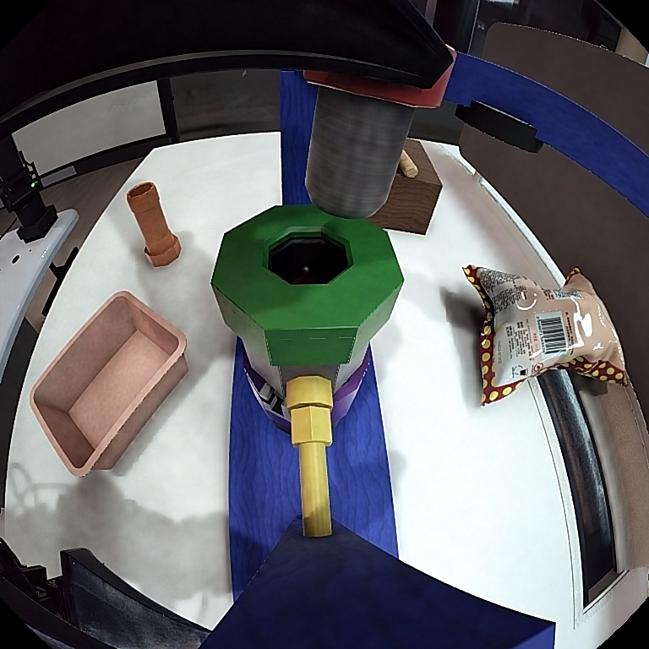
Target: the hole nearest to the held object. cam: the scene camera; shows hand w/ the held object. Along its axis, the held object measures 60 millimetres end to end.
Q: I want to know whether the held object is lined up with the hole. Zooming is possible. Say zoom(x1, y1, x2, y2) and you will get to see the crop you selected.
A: zoom(110, 0, 480, 370)
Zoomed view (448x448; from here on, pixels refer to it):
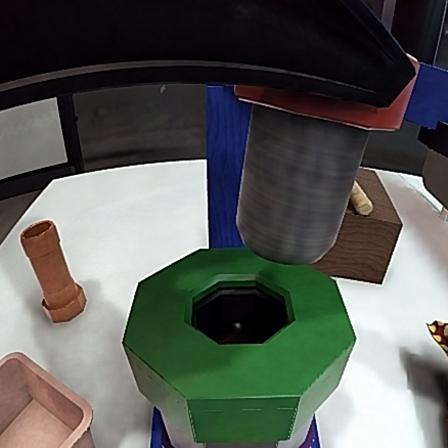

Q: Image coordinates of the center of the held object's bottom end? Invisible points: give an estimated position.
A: (282, 243)

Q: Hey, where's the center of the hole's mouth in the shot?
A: (239, 305)

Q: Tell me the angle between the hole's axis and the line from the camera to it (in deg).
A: 49

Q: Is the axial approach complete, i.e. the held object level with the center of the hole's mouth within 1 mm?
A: No

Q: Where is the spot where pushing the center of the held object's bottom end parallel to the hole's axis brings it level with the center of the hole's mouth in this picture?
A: (276, 296)

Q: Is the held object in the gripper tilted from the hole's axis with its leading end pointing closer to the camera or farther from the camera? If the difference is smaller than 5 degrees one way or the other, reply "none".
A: none

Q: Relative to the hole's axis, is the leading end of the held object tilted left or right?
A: Left

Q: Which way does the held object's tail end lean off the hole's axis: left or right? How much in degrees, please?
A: 5 degrees right

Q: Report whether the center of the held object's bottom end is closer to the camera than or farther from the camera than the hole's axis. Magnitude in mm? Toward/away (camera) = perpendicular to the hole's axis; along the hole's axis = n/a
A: 4.9 mm farther

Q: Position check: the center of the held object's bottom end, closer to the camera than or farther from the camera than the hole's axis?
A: Farther
